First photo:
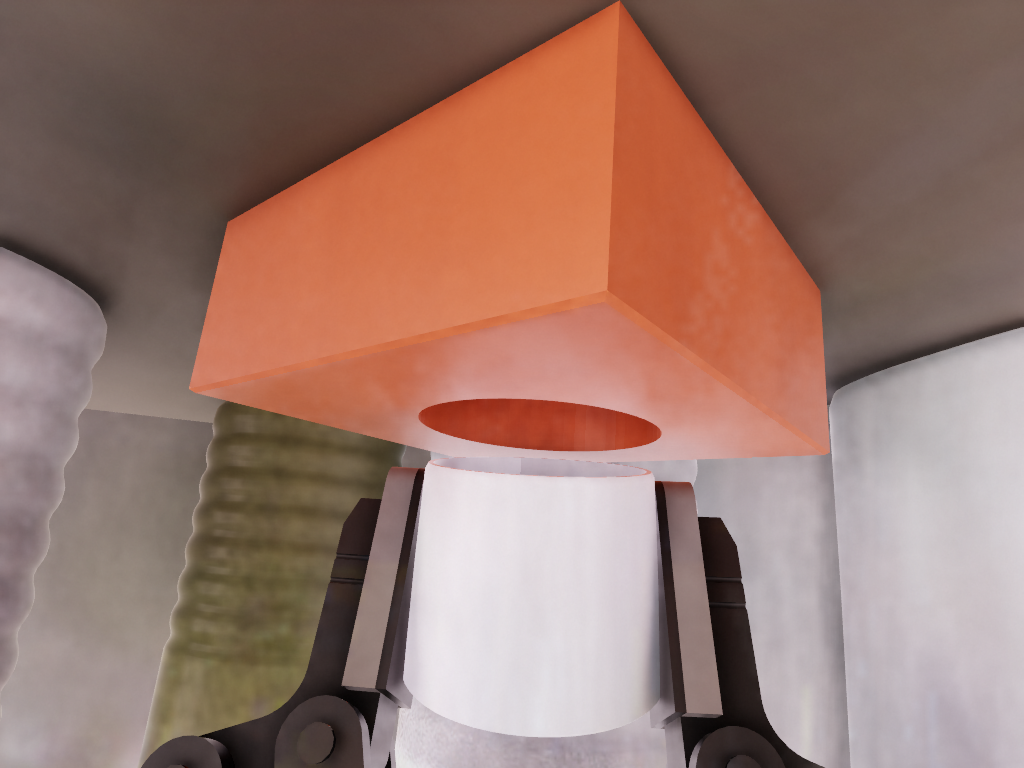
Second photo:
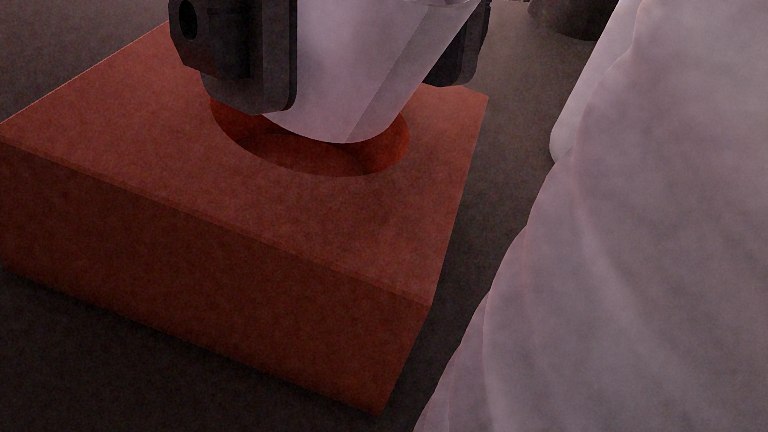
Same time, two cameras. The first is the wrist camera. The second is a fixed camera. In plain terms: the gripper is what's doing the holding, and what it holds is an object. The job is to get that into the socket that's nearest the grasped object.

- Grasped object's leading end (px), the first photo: [538, 465]
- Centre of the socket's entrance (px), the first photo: [538, 429]
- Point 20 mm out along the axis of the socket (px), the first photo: [530, 540]
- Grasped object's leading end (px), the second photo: [313, 76]
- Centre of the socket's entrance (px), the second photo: [313, 114]
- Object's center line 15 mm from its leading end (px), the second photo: [338, 20]
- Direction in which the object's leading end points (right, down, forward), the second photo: [-0.41, 0.60, 0.69]
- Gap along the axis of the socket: 7 mm
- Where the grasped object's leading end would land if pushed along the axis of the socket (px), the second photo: [307, 105]
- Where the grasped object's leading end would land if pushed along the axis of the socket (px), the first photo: [541, 425]
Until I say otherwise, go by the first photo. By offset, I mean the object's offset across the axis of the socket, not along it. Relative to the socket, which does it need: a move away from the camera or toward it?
away
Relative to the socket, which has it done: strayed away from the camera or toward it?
toward
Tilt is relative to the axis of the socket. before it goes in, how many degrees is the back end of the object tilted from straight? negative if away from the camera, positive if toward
-13.0°
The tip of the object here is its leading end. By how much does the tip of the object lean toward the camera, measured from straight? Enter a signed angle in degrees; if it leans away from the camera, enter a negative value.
13.0°
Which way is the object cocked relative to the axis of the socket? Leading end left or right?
Left
